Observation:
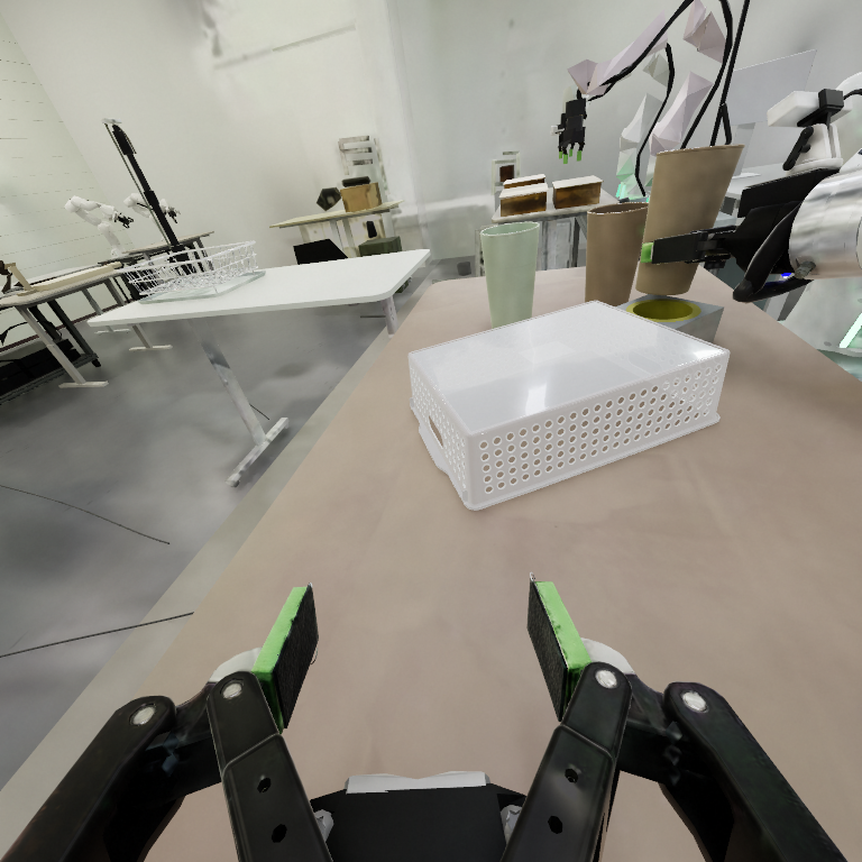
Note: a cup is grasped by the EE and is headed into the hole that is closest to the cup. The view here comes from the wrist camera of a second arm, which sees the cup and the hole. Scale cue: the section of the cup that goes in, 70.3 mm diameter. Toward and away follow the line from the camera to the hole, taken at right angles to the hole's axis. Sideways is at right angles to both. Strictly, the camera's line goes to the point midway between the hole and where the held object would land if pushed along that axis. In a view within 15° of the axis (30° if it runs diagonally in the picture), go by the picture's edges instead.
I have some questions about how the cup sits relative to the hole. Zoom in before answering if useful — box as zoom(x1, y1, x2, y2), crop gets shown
zoom(520, 140, 800, 420)
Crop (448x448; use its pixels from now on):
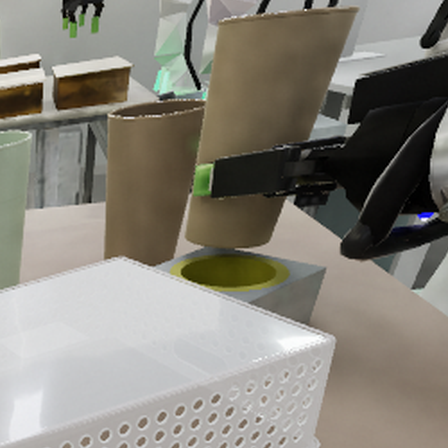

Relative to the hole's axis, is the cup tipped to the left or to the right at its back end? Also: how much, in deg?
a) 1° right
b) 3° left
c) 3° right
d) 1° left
c

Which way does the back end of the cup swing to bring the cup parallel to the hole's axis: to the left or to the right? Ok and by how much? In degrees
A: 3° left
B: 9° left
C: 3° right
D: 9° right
A

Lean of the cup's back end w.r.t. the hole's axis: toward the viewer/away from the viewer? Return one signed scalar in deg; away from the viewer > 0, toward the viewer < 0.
6

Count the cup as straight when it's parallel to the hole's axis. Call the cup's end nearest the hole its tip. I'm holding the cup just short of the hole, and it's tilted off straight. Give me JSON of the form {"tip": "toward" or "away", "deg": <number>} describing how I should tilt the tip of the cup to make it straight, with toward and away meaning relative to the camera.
{"tip": "away", "deg": 6}

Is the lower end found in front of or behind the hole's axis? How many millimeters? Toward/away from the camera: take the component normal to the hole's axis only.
Hard to tell from this view: somewhere between 32.0 mm behind and 50.0 mm behind. I'd look again from closer, or from another side.
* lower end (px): [225, 240]
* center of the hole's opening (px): [227, 271]
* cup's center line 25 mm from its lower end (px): [233, 210]
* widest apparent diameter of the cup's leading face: 84 px
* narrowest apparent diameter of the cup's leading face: 16 px
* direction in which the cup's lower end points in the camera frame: [0.06, 0.84, 0.54]
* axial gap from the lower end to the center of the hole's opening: 13.2 mm
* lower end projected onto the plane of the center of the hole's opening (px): [222, 255]
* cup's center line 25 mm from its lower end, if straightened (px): [232, 210]
